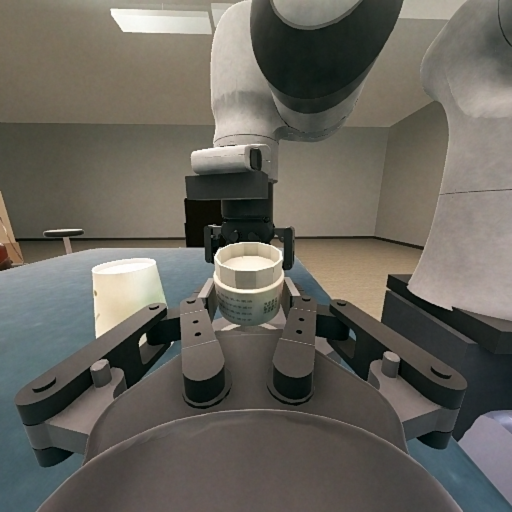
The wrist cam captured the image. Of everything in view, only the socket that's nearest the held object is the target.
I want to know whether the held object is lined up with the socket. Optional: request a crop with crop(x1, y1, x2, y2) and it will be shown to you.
crop(150, 200, 350, 400)
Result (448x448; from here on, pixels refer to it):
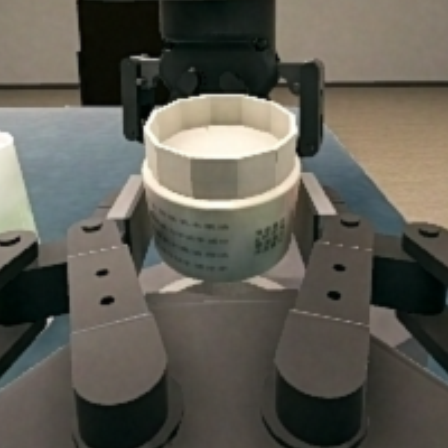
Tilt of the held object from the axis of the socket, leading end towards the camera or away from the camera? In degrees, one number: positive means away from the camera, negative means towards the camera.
+12
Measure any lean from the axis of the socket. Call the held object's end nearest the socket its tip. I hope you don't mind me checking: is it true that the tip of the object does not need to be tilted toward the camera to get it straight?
No
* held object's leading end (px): (223, 233)
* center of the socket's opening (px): (222, 321)
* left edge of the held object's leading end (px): (154, 235)
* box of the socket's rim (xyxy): [150, 279, 293, 378]
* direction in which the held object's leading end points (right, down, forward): [0.00, 0.90, 0.43]
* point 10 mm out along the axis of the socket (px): (222, 297)
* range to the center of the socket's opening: 17.9 cm
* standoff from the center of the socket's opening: 36.2 mm
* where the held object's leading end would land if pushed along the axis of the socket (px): (224, 321)
